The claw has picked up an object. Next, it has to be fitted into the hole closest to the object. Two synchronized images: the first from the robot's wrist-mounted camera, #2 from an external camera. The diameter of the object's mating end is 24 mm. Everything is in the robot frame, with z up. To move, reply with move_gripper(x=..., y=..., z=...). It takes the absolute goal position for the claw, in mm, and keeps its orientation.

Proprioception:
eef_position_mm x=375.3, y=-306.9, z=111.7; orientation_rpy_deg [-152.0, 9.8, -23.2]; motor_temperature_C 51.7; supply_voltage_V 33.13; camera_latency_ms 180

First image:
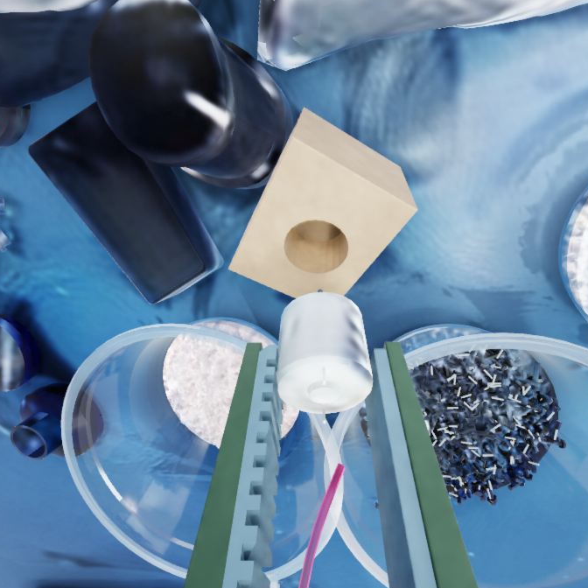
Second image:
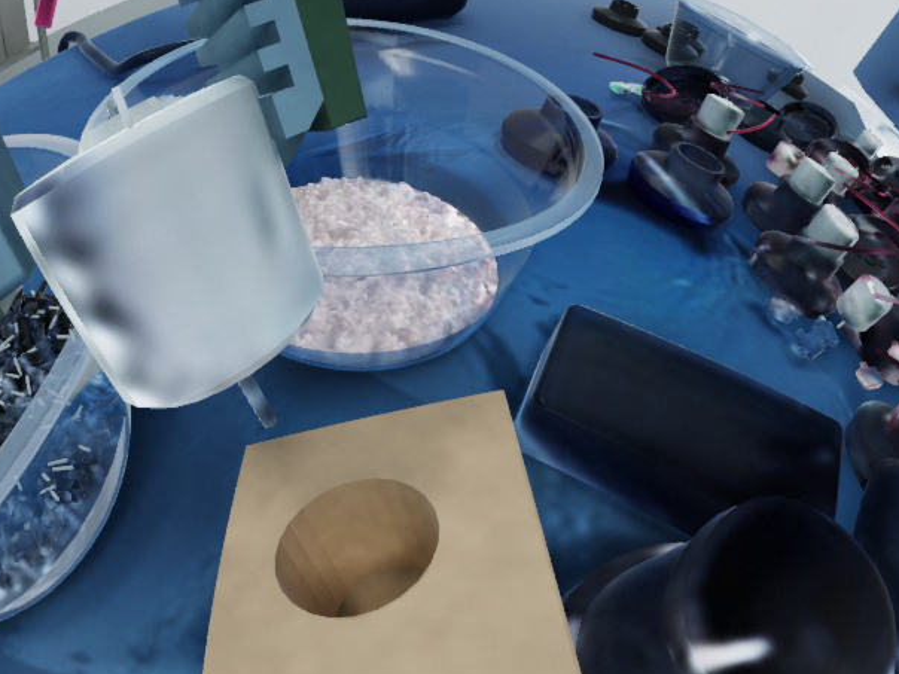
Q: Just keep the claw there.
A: move_gripper(x=375.3, y=-306.9, z=111.7)
